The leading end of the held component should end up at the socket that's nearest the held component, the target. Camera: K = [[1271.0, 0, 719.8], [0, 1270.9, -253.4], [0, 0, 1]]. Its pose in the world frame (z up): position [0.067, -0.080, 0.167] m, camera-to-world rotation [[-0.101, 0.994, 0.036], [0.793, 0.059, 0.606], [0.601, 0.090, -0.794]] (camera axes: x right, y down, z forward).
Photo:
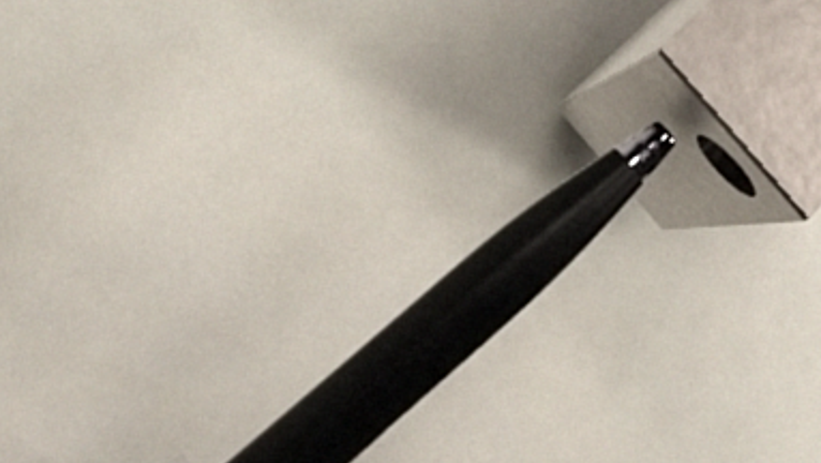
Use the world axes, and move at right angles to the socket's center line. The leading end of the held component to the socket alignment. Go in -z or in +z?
+z

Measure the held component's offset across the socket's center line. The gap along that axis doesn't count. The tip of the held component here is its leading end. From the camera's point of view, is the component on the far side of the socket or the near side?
The far side

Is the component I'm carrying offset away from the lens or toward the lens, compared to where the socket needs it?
It's offset away from the lens.

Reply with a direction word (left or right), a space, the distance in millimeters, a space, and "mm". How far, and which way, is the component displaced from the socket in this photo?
left 7.7 mm

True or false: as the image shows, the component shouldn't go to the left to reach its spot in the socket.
True

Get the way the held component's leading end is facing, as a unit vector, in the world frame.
[-0.61, 0.78, 0.11]

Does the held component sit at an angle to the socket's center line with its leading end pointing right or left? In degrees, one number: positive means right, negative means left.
4

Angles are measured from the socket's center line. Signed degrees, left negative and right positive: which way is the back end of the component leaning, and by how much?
-4°

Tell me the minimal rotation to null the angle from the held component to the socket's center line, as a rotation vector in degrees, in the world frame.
[-5, -4, 0]
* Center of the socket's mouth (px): x=725, y=165
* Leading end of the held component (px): x=667, y=131
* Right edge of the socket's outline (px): x=754, y=196
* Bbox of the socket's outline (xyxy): [696, 134, 756, 197]
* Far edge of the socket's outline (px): x=717, y=172
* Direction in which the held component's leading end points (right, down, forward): [0.75, -0.55, 0.37]
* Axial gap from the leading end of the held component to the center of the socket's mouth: 1.5 mm
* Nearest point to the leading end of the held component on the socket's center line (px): x=717, y=175
